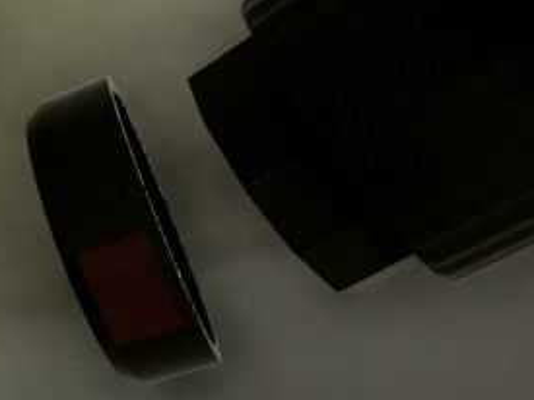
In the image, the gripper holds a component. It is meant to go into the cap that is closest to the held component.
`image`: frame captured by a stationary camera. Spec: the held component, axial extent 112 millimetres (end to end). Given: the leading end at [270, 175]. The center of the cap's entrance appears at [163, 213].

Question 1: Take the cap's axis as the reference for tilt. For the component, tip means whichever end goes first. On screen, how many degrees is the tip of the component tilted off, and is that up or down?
12°, down
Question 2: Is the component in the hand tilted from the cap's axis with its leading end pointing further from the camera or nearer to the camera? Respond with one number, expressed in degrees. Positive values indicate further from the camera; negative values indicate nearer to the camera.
+15
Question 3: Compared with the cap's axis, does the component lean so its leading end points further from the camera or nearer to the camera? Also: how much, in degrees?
15° further
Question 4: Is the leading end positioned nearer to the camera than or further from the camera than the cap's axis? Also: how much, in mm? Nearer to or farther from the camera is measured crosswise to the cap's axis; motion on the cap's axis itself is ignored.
Unclear from this view: probably between 7 mm nearer and 16 mm further. I'd look again from closer, or from another side.
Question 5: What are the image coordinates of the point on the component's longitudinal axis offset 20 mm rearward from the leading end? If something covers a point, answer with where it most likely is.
[416, 88]
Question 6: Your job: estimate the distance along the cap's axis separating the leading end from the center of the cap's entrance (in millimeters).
15
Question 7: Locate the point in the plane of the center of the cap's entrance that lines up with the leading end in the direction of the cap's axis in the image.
[162, 212]
